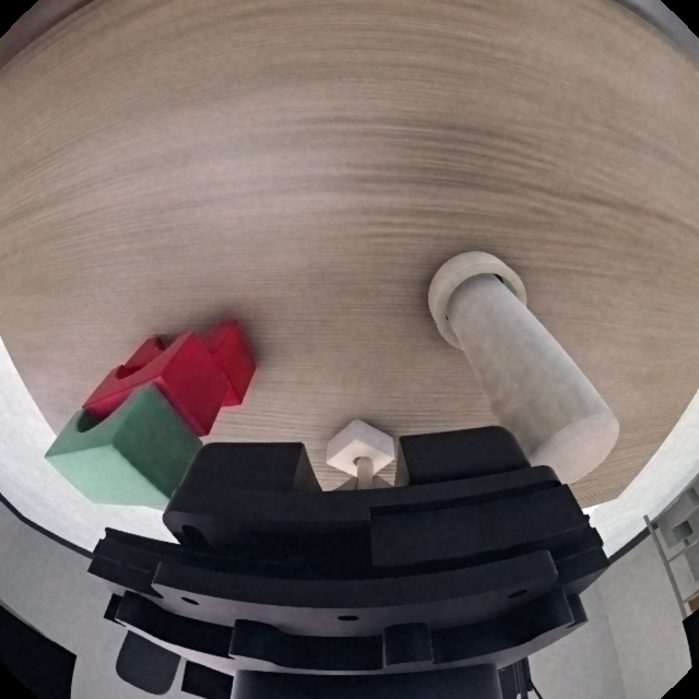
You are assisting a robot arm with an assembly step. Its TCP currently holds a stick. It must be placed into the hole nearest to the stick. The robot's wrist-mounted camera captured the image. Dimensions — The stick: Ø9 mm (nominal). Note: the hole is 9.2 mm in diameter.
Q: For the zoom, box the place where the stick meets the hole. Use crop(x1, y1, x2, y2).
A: crop(310, 420, 420, 530)
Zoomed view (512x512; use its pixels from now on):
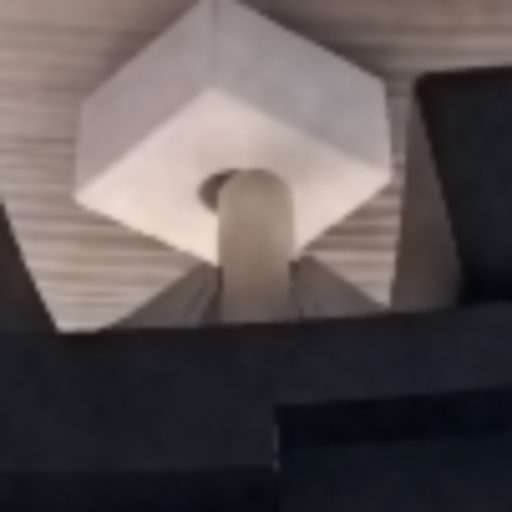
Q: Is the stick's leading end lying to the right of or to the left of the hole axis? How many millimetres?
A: Right, 2.3 mm
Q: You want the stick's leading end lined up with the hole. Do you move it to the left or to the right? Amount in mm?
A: Left, 2.3 mm
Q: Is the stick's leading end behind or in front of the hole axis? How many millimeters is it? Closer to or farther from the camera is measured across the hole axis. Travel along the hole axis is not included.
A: In front, 5.6 mm
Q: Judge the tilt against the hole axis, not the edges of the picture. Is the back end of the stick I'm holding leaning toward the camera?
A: Yes.
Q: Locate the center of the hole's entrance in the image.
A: [237, 195]
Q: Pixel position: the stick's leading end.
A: [255, 200]
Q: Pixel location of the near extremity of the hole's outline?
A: [236, 172]
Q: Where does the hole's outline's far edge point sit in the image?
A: [237, 217]
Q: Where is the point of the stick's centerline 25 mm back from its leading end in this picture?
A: [257, 302]
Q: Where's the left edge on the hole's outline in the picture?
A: [198, 196]
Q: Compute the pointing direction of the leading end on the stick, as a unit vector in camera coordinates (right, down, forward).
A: [0.04, -0.09, 0.99]
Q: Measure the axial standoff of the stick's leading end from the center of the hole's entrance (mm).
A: 4.9 mm
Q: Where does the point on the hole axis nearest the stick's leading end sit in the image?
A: [237, 227]
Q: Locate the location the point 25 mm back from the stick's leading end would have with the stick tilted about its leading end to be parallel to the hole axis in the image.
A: [257, 380]
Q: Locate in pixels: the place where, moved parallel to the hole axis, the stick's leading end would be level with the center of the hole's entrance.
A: [255, 168]
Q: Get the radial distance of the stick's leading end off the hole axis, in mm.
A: 6.0 mm
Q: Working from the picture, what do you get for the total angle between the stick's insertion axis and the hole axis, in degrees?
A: 27.9°
